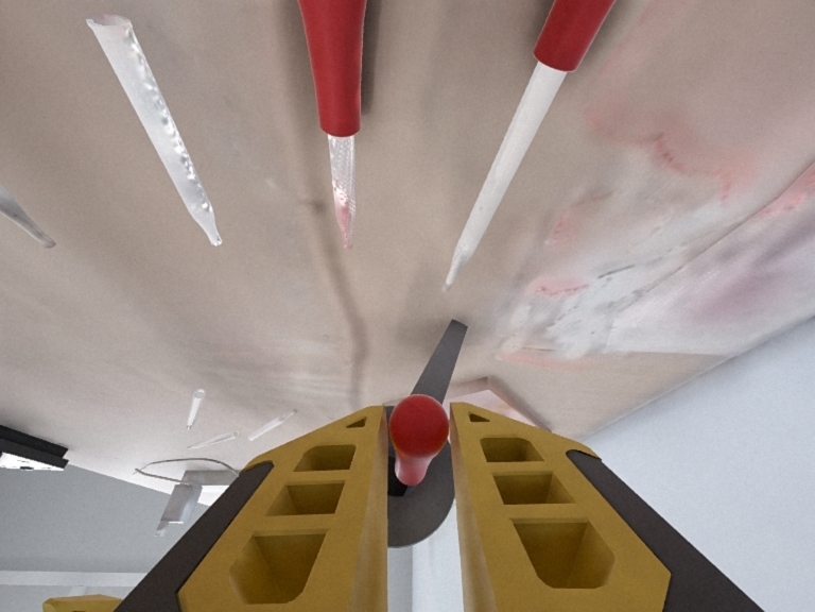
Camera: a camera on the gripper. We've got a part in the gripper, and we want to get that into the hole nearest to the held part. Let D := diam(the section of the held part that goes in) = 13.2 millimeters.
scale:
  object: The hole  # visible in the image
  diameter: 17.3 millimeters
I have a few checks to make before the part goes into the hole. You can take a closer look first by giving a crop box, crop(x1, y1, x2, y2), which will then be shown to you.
crop(330, 380, 500, 550)
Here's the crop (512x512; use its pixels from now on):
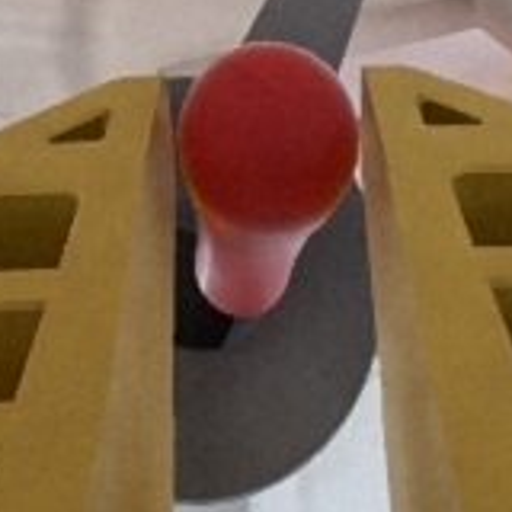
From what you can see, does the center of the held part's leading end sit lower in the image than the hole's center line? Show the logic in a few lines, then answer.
Leading end at (242, 266), hole at (201, 262)
Gap along the axis ≈ 5.0 mm
Pushed straight in, it lands at (233, 274)
Its miss has a component of 11.2 px down in the image
Scale that way ≈ 9.66 px/mm
Offset = 11.2 / 9.66 = 1.2 mm
So: yes
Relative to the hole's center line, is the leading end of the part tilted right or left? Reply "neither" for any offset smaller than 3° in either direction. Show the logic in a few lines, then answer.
Leading end at (242, 266)
30 mm back along its center line: (265, 151)
If it were straight, that would be at (309, 196)
The difference has a component of 41.2 px left
At about 11.18 px/mm, that's 41.2 / 11.18 = 3.7 mm
Its tail end leans asin(3.7 / 30) = 7° that way, so its leading end points right
So: right
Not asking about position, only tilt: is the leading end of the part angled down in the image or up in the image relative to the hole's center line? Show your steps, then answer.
Leading end at (242, 266)
30 mm back along its center line: (265, 151)
If it were straight, that would be at (309, 196)
The difference has a component of 45.1 px up in the image
At about 12.04 px/mm, that's 45.1 / 12.04 = 3.7 mm
Its tail end leans asin(3.7 / 30) = 7° that way, so its leading end points down in the image
So: down
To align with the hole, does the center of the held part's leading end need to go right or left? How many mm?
left, 3.8 mm
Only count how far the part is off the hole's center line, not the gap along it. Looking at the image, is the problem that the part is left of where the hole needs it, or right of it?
It's right of it.
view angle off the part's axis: 18°
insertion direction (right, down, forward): [-0.19, 0.61, 0.77]
